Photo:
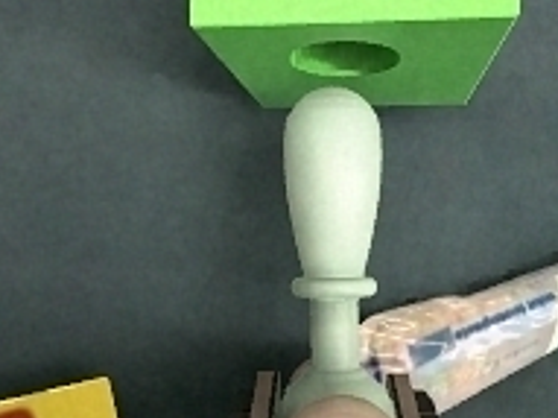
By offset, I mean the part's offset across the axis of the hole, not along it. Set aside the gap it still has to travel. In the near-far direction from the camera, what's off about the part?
It's too far from the camera.
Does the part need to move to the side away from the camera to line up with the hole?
No
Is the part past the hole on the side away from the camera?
Yes
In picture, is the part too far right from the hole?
No
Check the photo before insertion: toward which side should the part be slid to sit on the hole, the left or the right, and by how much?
The right, 4 mm
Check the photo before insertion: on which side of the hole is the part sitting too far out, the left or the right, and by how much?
The left, 4 mm
